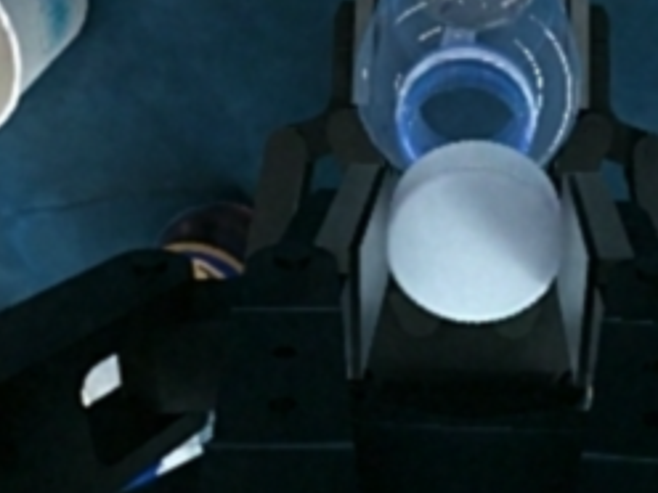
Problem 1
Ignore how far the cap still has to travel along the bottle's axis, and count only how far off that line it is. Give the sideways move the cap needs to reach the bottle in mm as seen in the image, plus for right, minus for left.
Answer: -2.9 mm
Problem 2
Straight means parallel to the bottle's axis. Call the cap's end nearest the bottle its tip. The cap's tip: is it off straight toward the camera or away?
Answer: Away, by 4.5°.
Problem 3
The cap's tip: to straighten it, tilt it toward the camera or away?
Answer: Toward, by 4.5°.
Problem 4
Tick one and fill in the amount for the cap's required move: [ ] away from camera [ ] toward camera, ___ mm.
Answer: Toward camera, 3.1 mm
